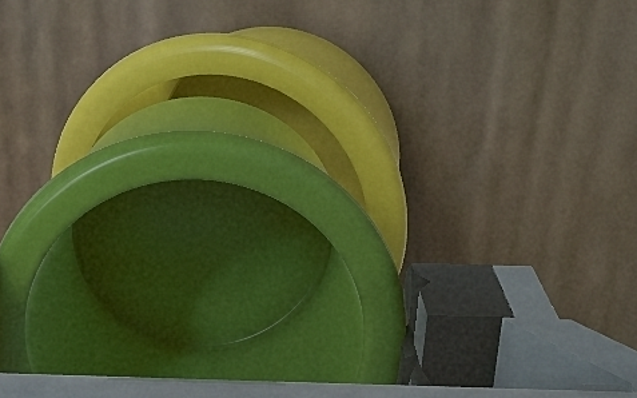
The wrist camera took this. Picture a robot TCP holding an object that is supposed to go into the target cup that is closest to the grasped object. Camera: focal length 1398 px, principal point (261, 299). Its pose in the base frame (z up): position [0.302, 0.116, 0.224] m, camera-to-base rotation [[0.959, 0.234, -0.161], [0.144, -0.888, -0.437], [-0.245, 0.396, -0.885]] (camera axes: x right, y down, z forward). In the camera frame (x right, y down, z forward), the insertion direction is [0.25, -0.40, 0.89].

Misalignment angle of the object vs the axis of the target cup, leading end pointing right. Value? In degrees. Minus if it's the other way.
-15
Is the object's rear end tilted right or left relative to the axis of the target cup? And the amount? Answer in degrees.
Right, 15°
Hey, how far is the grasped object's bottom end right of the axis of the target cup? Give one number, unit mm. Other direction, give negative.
-0.4
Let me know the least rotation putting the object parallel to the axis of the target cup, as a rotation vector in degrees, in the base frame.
[1, -15, 0]
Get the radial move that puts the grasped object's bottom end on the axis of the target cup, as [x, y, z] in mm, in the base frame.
[0.7, -1.8, 0.0]
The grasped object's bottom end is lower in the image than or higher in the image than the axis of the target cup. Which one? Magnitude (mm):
Higher, 1.9 mm
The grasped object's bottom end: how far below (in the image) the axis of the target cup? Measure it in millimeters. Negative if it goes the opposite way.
-1.9
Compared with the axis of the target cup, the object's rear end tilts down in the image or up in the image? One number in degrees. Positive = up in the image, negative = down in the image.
-1
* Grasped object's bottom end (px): (203, 227)
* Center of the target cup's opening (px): (220, 221)
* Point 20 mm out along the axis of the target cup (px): (180, 272)
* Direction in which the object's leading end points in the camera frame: [-0.01, -0.42, 0.91]
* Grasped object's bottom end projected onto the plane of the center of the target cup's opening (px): (217, 209)
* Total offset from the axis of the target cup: 1.9 mm
